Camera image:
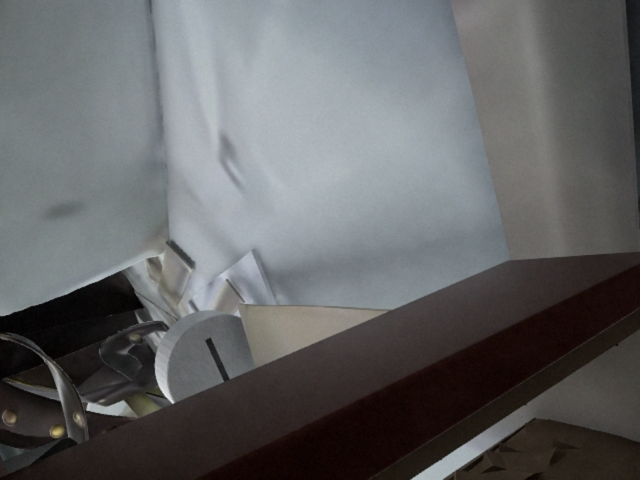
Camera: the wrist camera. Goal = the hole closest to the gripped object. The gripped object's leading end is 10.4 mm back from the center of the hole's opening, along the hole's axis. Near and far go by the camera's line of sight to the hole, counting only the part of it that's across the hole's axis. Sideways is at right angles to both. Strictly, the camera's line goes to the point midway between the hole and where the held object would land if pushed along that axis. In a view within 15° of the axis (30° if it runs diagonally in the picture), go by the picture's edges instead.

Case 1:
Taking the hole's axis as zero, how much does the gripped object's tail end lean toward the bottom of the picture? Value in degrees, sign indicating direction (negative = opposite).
-1

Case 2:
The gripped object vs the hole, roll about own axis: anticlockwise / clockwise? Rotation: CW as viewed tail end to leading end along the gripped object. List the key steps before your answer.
Across its leading end, its midline runs from [237, 303] to [256, 366]
Matched to the hole, that would run from [232, 305] to [261, 364]
So it's rolled about 9° clockwise
Answer: clockwise

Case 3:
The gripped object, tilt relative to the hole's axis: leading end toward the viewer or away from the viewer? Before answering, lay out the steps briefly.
If it were straight, the gripped object would be seen about 24° from end-on
It's seen about 15° from end-on
Its tail end leans 24 - 15 = 9° toward the viewer, so its leading end points away from the viewer
Answer: away
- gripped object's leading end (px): [247, 335]
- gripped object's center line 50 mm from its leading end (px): [287, 343]
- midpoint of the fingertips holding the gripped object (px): [606, 362]
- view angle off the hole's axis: 23°
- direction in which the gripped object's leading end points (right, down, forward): [-0.40, 0.12, 0.91]
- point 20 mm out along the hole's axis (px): [239, 378]
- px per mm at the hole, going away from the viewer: 2.2
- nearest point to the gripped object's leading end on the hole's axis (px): [230, 373]
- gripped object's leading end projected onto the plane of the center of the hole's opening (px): [237, 331]
